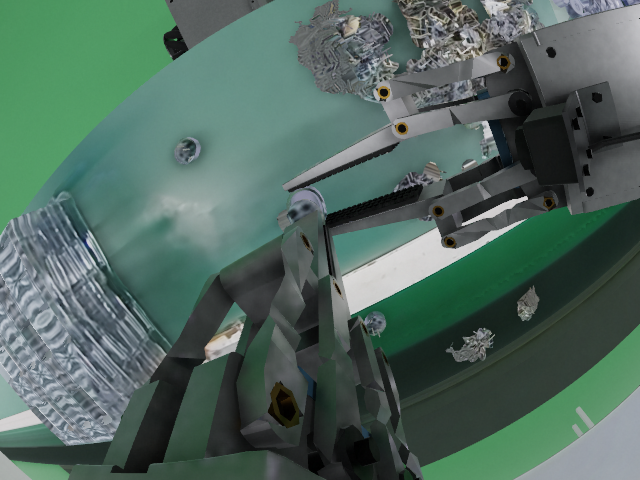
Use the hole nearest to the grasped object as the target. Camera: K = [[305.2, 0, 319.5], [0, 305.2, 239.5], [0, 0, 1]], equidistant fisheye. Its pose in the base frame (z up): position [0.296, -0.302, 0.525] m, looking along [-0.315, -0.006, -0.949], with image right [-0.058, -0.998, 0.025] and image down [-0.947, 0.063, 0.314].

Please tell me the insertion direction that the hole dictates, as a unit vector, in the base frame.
[0.00, 0.00, -1.00]
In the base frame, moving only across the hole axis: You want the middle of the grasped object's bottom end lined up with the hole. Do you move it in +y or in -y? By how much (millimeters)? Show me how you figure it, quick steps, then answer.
Move right ≈ 0.0 mm, along [-0.06, -1.00, 0.00]
Move down in the image ≈ -3.5 mm, along [-1.00, 0.06, 0.00]
y: 0.0 × -1.0 + -3.5 × 0.06 = -0.2 mm
Final answer: -y, 0.2 mm
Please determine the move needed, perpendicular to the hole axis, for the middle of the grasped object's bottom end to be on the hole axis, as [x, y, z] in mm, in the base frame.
[3.5, -0.2, 0.0]
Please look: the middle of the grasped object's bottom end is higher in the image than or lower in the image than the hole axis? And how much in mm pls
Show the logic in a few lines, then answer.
Leading end at (306, 218), hole at (306, 209)
Gap along the axis ≈ 6.8 mm
Pushed straight in, it lands at (306, 215)
Its miss has a component of 5.6 px down in the image
Scale that way ≈ 1.6 px/mm
Offset = 5.6 / 1.6 = 3.5 mm
Final answer: Lower, 3.5 mm
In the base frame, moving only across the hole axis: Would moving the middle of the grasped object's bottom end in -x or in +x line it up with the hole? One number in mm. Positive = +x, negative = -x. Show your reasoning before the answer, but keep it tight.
Move right ≈ 0.0 mm, along [-0.06, -1.00, 0.00]
Move down in the image ≈ -3.5 mm, along [-1.00, 0.06, 0.00]
x: 0.0 × -0.06 + -3.5 × -1.0 = 3.5 mm
Final answer: +3.5
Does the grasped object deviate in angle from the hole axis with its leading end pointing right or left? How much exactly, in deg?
0°
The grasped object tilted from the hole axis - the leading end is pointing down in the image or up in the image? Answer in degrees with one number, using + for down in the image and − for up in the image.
-7
